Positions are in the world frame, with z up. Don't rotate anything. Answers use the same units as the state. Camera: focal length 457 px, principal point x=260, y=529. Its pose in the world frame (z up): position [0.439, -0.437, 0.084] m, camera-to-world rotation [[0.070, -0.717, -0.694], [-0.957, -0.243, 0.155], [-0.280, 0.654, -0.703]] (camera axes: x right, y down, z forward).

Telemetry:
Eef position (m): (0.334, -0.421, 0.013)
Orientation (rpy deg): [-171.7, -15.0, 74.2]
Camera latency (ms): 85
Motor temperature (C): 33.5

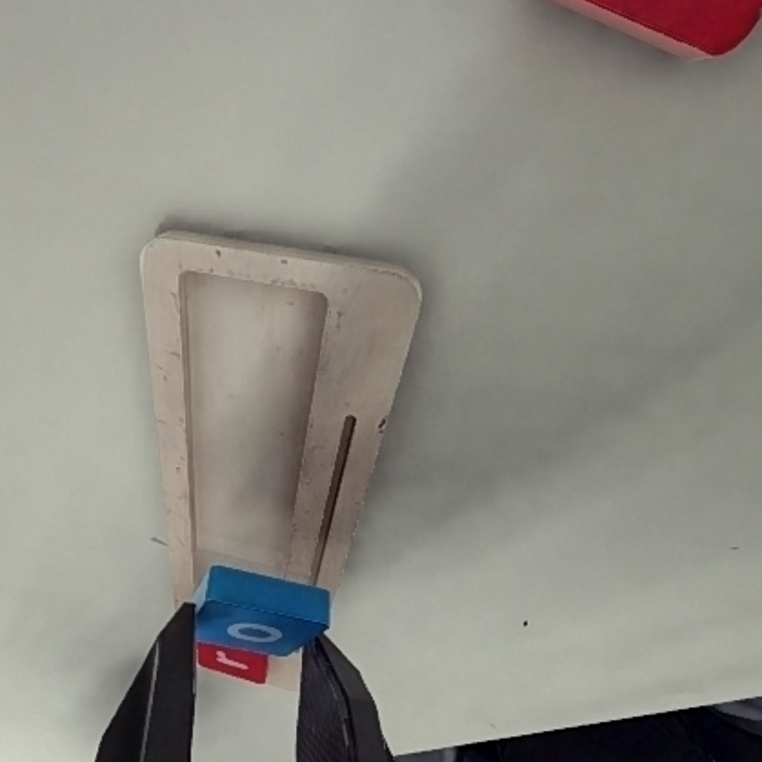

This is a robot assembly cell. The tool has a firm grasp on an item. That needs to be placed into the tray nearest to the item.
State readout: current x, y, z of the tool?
(0.334, -0.421, 0.013)
